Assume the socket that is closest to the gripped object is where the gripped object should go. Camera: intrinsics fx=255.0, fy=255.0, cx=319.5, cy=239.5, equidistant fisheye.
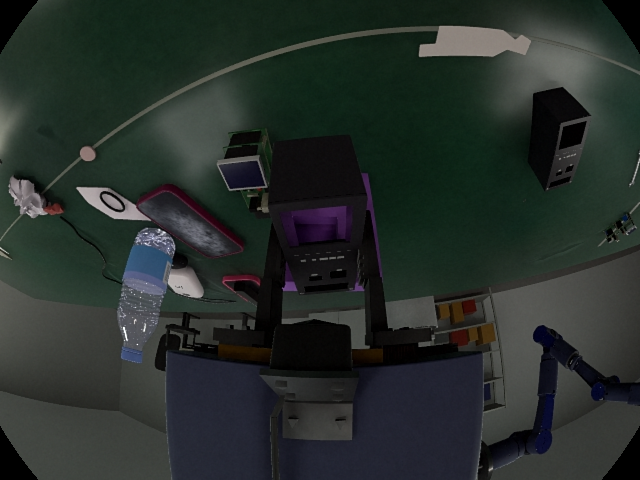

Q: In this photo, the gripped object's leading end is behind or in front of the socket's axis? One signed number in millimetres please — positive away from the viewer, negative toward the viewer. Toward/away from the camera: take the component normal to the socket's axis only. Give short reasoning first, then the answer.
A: Leading end at (324, 266), socket at (313, 238)
Gap along the axis ≈ 4.8 mm
Pushed straight in, it lands at (324, 268)
Its miss has a component of 29.0 px toward the viewer
Scale that way ≈ 1.14 px/mm
Offset = 29.0 / 1.14 = 25.4 mm
Answer: -25.4
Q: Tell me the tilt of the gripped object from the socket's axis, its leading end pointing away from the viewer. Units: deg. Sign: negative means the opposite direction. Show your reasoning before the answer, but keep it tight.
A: If it were straight, the gripped object would be seen about 24° from end-on
It's seen about 27° from end-on
Its back end leans 27 - 24 = 3° away from the viewer, so its leading end points toward the viewer
Answer: -3
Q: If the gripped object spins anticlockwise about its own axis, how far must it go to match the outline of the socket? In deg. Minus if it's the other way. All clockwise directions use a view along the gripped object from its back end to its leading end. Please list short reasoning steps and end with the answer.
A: Across its leading end, its midline runs from (298, 268) to (350, 263)
Matched to the socket, that would run from (298, 267) to (350, 265)
So it's rolled about 4° anticlockwise
Answer: -4
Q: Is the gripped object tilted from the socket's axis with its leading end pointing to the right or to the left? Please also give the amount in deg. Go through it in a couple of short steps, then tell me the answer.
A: Leading end at (324, 266)
50 mm back along its center line: (320, 226)
If it were straight, that would be at (328, 230)
The difference has a component of 8.8 px to the left
At about 1.74 px/mm, that's 8.8 / 1.74 = 5.1 mm
Its back end leans asin(5.1 / 50) = 6° that way, so its leading end points to the right
Answer: Right, 6°
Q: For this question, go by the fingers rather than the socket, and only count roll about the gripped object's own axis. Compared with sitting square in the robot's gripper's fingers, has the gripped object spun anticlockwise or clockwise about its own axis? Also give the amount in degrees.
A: Anticlockwise, 5°
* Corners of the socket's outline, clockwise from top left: (290, 216), (337, 216), (339, 264), (287, 263)
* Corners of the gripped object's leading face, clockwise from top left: (297, 244), (346, 239), (354, 290), (299, 295)
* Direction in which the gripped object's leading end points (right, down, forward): [0.06, 0.55, 0.83]
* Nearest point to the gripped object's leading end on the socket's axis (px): (313, 235)
